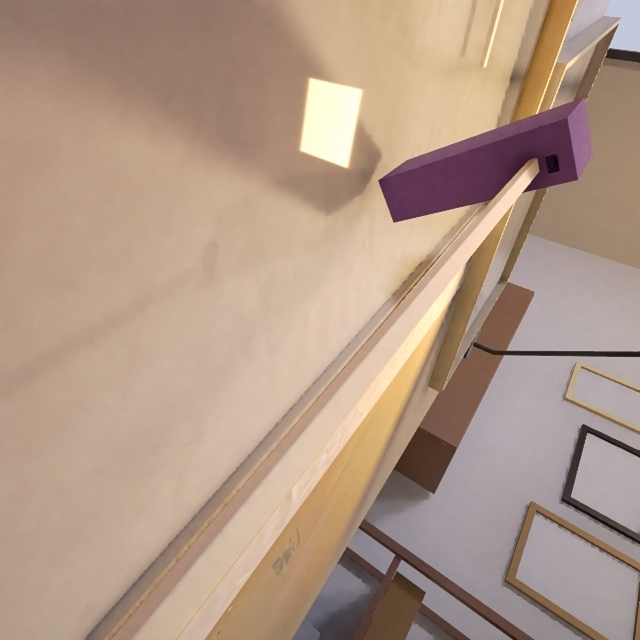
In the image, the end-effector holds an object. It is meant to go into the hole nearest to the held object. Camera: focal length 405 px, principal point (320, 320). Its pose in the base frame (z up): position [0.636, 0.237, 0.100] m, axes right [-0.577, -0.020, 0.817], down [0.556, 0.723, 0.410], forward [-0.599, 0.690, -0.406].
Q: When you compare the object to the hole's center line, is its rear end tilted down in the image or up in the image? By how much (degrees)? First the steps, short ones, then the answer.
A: Leading end at (534, 165)
50 mm back along its center line: (496, 211)
If it were straight, that would be at (496, 213)
The difference has a component of 1.8 px up in the image
At about 2.8 px/mm, that's 1.8 / 2.8 = 0.6 mm
Its rear end leans asin(0.6 / 50) = 1° that way, so its leading end points down in the image
So: 1° up
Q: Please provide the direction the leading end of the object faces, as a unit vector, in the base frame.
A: [-1.00, 0.01, 0.00]
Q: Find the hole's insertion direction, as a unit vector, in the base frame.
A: [-1.00, 0.00, 0.00]
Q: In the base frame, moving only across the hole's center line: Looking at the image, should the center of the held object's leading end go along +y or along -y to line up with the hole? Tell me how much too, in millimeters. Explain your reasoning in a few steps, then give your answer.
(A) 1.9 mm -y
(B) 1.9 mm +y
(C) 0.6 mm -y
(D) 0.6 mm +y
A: Move right ≈ 6.2 mm, along [0.00, -0.02, 1.00]
Move down in the image ≈ -1.8 mm, along [0.00, 1.00, 0.02]
y: 6.2 × -0.02 + -1.8 × 1.0 = -1.9 mm
So: A
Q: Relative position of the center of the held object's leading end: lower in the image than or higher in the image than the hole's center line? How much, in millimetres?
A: 1.8 mm lower
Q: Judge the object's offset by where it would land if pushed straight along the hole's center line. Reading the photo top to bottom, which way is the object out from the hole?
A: Toward the bottom
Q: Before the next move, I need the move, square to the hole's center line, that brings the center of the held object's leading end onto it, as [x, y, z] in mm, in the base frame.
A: [0.0, -1.9, 6.2]
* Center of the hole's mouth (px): (552, 163)
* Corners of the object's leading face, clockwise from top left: (528, 159), (537, 157), (539, 171), (531, 173)
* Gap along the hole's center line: 1.4 mm
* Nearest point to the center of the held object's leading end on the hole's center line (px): (551, 165)
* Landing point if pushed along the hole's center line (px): (534, 164)
